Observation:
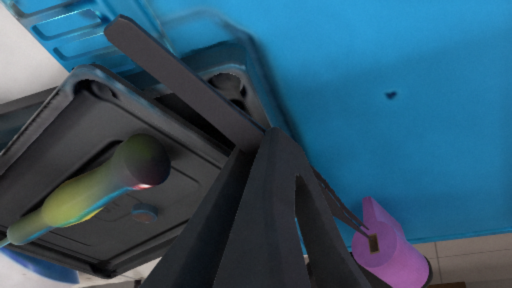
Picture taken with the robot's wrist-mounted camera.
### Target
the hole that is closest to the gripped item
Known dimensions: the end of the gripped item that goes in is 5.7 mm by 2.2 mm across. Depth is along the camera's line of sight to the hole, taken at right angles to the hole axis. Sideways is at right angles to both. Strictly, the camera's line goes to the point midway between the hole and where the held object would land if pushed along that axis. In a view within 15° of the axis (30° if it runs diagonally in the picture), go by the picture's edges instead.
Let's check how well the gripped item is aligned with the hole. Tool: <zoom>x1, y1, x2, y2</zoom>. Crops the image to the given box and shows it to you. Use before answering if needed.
<zoom>310, 188, 410, 288</zoom>
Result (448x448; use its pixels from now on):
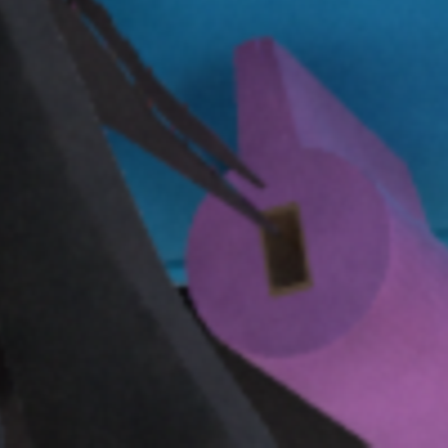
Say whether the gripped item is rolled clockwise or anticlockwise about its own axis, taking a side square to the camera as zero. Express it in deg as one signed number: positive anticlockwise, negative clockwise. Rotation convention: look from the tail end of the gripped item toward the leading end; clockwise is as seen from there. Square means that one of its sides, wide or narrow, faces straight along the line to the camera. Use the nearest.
-31.8
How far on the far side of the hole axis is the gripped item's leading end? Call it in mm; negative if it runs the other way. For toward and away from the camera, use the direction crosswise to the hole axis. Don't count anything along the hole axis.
+1.9
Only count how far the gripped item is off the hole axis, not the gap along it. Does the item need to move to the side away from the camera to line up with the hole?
No
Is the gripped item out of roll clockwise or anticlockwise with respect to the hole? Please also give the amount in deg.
7.2° anticlockwise
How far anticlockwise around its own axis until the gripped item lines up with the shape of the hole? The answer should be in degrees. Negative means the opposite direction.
-7.2
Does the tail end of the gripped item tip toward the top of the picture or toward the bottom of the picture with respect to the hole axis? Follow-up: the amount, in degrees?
0.5° down
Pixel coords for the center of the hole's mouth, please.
(284, 249)
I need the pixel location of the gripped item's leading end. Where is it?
(270, 210)
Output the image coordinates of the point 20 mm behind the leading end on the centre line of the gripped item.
(165, 126)
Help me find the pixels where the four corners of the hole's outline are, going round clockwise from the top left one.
(261, 218), (295, 208), (308, 281), (272, 290)
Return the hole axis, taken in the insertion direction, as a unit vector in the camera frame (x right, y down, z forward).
[0.62, 0.50, 0.61]
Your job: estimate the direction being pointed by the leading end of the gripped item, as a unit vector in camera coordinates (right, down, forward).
[0.61, 0.49, 0.62]
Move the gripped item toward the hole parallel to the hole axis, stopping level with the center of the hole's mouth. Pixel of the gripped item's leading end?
(282, 220)
